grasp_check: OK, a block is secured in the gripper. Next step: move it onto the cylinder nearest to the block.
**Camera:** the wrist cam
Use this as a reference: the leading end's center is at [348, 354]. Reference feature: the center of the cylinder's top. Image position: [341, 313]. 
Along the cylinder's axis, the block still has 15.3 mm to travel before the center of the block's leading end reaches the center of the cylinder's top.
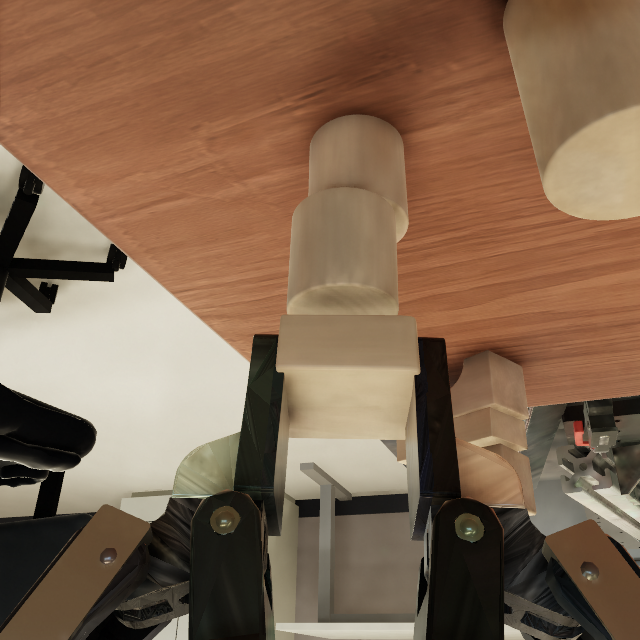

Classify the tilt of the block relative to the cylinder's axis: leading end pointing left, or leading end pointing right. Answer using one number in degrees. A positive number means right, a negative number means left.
0
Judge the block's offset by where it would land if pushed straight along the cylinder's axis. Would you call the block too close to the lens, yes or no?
Yes
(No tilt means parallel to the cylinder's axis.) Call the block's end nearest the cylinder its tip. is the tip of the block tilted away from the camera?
yes
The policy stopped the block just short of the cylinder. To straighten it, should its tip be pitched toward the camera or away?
Its tip should be pitched toward the camera.
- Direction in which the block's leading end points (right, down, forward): [0.03, -0.76, 0.65]
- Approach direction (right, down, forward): [0.02, -0.88, 0.48]
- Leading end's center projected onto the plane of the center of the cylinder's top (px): [348, 297]
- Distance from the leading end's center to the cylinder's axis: 8.3 mm
